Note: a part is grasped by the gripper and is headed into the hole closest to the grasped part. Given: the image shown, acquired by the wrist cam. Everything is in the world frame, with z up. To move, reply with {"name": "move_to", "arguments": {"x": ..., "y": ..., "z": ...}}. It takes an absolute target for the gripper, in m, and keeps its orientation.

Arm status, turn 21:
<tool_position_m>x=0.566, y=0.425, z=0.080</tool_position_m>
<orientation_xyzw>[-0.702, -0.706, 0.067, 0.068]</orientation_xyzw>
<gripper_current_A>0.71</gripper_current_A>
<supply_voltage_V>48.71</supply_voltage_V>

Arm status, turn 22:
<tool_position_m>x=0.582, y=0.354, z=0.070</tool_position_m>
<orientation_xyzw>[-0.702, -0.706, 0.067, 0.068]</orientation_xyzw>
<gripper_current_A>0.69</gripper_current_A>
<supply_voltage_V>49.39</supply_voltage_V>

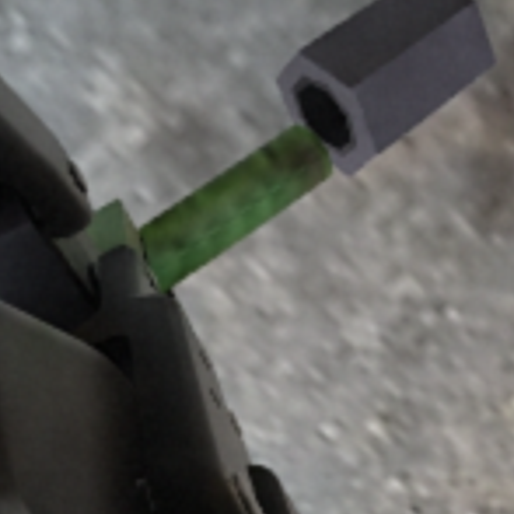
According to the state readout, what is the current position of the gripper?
x=0.582, y=0.354, z=0.070
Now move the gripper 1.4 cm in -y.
{"name": "move_to", "arguments": {"x": 0.582, "y": 0.340, "z": 0.070}}
